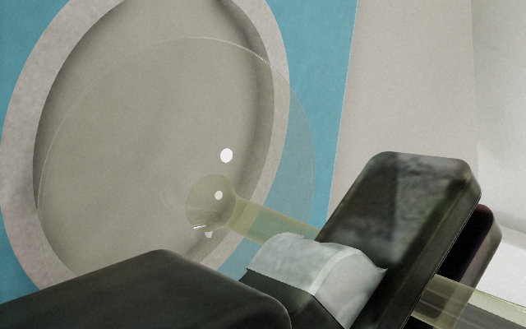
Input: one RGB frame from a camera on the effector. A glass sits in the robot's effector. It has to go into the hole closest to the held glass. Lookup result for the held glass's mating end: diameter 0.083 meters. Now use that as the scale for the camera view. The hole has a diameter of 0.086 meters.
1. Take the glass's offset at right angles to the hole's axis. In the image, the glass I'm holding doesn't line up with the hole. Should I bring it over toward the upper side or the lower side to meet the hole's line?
upper

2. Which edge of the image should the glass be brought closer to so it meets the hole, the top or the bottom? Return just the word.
top

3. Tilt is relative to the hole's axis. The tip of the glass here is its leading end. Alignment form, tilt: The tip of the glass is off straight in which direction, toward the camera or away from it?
The tip is off straight by 15° away from the camera.

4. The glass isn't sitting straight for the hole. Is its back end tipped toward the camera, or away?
Toward

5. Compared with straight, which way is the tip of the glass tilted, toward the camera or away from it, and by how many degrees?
Away from the camera, 15°
